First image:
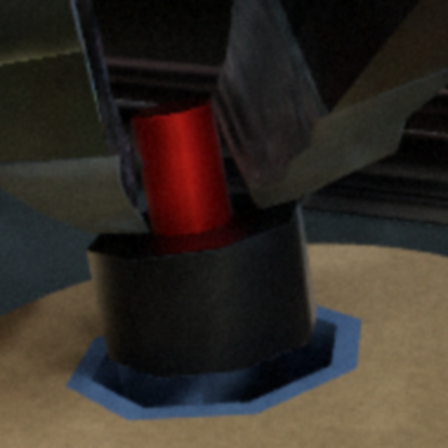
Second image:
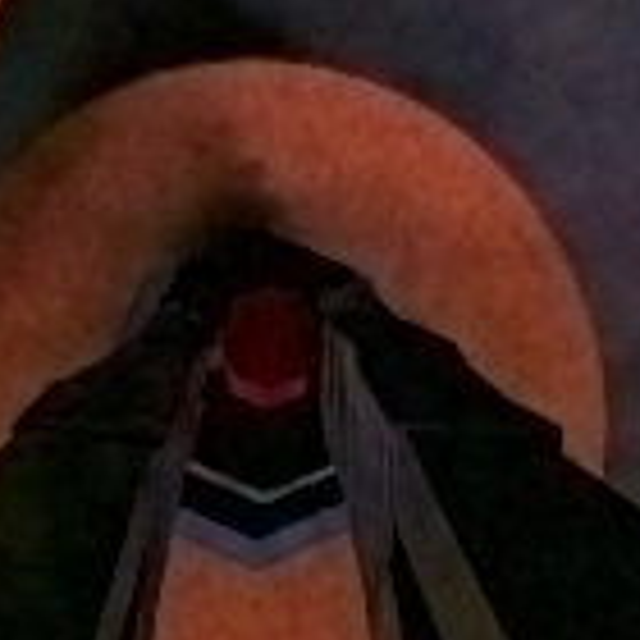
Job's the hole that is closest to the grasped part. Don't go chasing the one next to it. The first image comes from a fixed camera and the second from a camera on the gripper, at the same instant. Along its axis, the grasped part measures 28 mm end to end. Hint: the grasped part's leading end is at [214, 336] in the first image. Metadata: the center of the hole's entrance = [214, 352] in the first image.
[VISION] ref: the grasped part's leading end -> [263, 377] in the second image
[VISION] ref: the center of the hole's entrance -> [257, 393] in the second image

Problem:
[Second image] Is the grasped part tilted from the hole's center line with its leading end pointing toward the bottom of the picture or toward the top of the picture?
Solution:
Down

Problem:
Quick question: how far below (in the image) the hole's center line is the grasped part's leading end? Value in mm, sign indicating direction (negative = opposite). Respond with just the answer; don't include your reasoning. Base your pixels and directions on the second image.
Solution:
-2
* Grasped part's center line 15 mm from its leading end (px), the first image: [191, 218]
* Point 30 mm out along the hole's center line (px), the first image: [173, 108]
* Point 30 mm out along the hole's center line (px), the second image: [268, 368]
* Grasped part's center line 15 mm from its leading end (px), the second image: [267, 357]
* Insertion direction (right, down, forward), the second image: [-0.04, 0.35, 0.94]
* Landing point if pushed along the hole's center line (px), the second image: [262, 378]
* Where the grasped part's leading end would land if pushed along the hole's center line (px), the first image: [215, 346]

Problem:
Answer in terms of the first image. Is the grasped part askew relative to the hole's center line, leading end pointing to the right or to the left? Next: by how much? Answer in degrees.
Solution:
1° right
